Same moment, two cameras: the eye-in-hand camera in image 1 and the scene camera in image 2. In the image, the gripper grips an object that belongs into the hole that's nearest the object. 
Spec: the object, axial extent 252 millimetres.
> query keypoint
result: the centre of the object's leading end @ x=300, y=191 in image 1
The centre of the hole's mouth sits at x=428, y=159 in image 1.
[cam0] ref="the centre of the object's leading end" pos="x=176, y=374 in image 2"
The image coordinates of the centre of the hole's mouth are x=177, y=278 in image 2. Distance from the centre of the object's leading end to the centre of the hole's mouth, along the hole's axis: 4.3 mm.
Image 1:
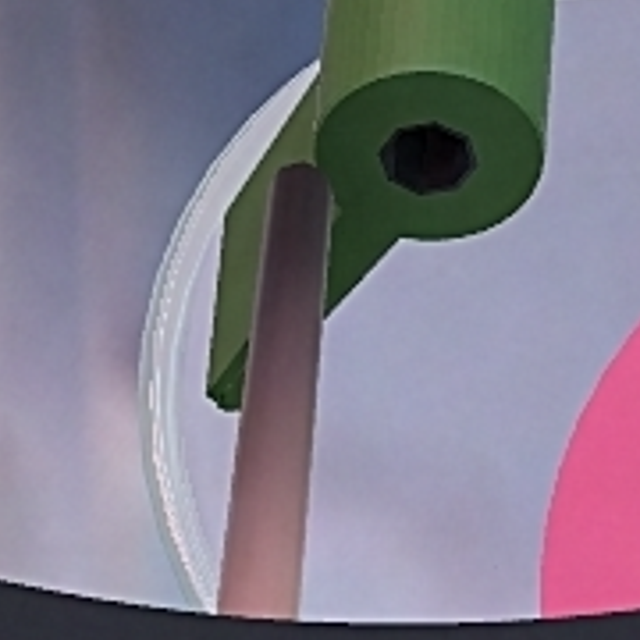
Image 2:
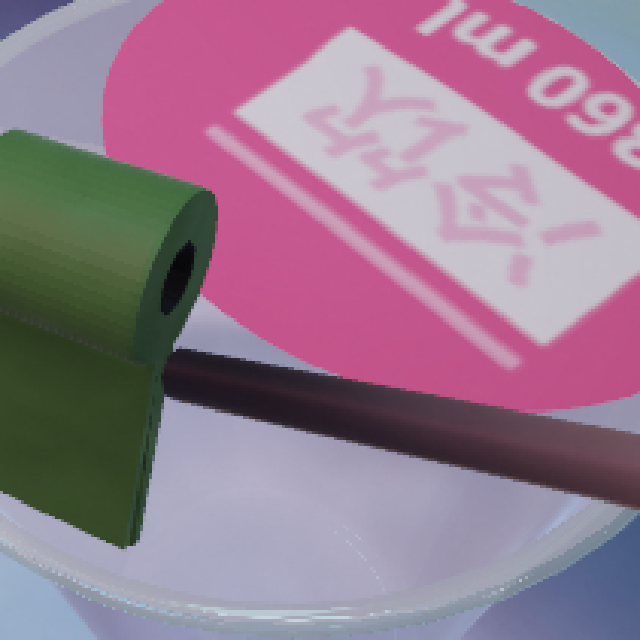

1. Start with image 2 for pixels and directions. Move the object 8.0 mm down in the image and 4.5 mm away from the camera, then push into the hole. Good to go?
No. That move goes the wrong way. Tilt the object's rear end 9° down in the image and 17° away from the camera, pivoting on its leading end. Move the object 8.0 mm up in the image and 4.5 mm away from the camera. Then guide it straight in.
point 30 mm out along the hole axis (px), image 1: x=400, y=502
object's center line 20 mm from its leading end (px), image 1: x=284, y=347
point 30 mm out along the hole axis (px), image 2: x=527, y=401
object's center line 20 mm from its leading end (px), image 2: x=402, y=422
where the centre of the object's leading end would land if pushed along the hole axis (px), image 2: x=131, y=356
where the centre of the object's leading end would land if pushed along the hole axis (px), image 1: x=305, y=144
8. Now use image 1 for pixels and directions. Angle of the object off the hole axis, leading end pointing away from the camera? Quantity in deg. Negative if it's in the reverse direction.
19
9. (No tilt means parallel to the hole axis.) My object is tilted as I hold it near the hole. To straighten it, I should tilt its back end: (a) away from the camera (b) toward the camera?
a
